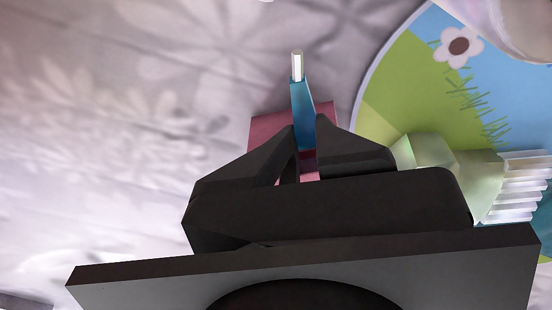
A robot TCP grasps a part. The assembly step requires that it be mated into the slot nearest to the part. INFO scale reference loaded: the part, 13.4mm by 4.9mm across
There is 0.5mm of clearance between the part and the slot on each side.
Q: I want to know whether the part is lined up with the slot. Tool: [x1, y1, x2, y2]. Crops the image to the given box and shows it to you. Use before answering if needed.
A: [240, 20, 380, 160]
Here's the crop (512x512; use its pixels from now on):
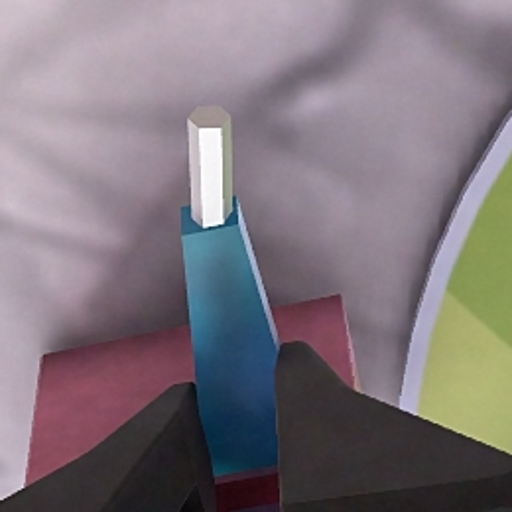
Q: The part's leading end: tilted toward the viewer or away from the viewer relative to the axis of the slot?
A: away
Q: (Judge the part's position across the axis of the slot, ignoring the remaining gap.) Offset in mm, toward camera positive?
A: -3.8 mm
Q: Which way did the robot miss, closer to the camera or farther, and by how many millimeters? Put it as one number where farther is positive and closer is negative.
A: +3.8 mm
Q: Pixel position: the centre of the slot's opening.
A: (263, 490)
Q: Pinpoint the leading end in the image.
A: (256, 457)
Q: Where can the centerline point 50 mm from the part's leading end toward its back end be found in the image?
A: (199, 137)
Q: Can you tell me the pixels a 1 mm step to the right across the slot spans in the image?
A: 7.9
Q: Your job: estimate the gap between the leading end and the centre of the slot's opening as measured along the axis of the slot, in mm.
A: 2.3 mm
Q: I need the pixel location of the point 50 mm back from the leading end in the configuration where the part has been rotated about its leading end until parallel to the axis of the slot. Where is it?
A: (161, 105)
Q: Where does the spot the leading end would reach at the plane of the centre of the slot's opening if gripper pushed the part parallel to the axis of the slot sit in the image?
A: (259, 471)
